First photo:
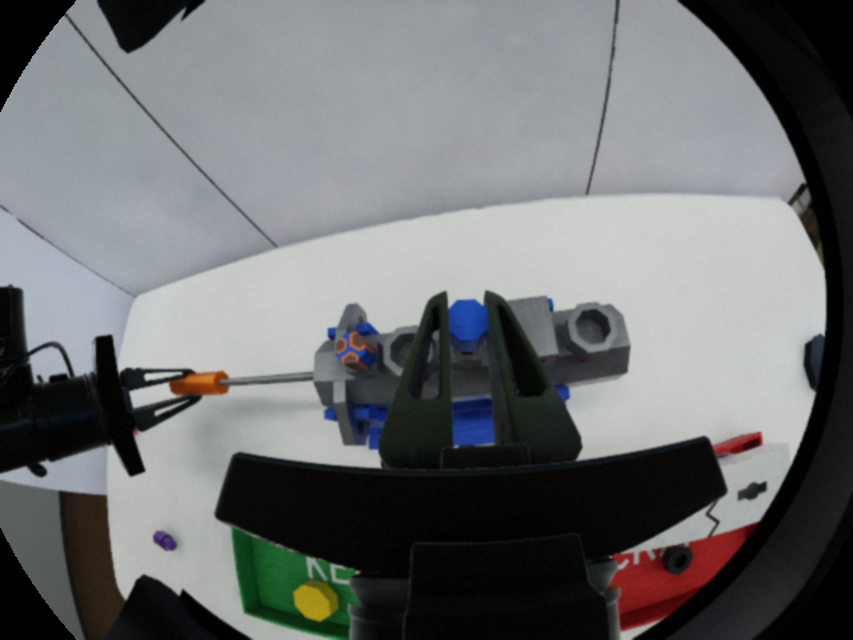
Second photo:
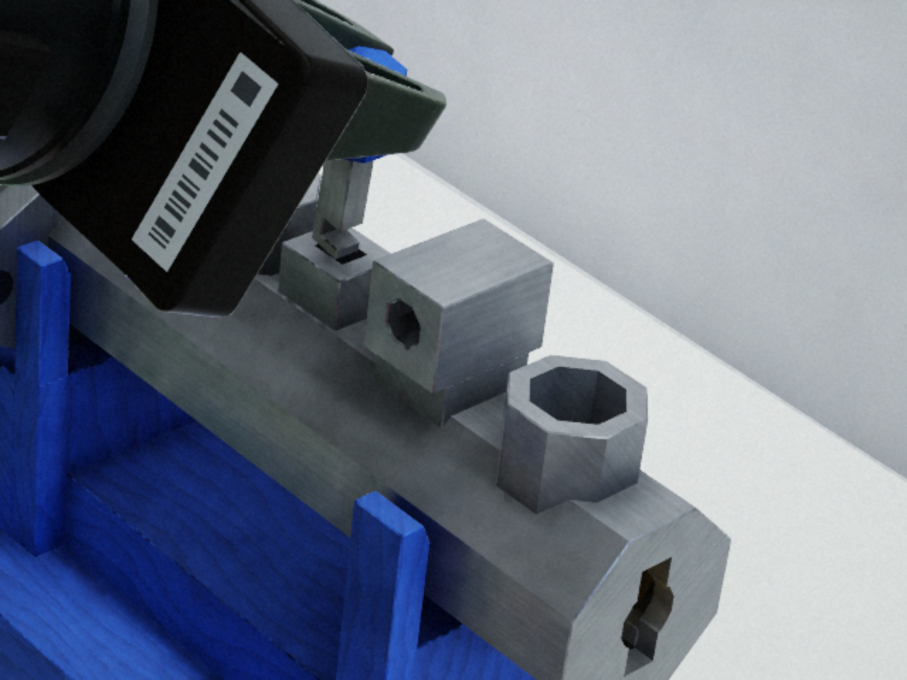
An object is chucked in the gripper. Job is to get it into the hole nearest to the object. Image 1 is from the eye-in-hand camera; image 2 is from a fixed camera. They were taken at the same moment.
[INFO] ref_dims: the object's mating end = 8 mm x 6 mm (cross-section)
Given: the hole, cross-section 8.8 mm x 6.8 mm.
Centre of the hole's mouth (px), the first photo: (461, 345)
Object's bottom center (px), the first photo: (464, 349)
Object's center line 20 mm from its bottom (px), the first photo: (465, 337)
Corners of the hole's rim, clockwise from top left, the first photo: (452, 340), (469, 338), (470, 351), (453, 353)
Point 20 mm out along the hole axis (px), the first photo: (456, 332)
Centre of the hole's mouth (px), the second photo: (340, 250)
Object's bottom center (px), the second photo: (334, 244)
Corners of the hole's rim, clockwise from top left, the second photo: (313, 245), (339, 235), (368, 255), (342, 264)
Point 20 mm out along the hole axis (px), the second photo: (348, 162)
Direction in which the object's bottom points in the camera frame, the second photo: [-0.16, 0.76, 0.63]
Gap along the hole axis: 0.0031 m
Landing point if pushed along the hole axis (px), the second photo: (333, 257)
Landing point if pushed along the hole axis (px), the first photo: (464, 351)
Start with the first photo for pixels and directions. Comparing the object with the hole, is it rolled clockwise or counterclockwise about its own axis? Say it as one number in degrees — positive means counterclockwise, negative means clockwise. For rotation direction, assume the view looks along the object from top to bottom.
-2
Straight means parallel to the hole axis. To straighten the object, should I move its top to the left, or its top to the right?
Top to the left
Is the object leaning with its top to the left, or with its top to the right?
Top to the right
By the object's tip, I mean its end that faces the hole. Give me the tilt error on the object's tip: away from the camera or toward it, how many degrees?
Away from the camera, 4°
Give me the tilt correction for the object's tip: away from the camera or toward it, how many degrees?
Toward the camera, 4°
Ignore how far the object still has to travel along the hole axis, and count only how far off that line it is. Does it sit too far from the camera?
No.
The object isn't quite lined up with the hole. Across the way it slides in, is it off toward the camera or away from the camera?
toward
